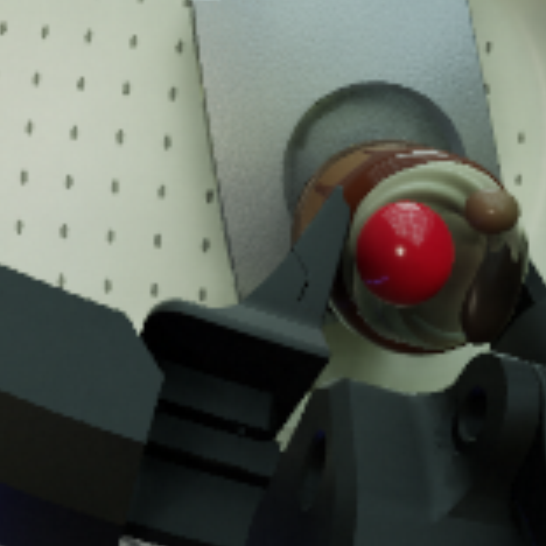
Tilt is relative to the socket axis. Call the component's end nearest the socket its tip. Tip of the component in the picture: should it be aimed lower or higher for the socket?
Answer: lower

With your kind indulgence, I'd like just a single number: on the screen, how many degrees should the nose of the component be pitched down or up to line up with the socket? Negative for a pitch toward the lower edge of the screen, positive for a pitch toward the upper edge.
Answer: -5°

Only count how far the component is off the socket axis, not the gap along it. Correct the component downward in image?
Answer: No

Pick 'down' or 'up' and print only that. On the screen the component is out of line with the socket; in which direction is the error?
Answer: down

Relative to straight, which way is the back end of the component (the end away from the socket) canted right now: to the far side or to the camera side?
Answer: Camera side
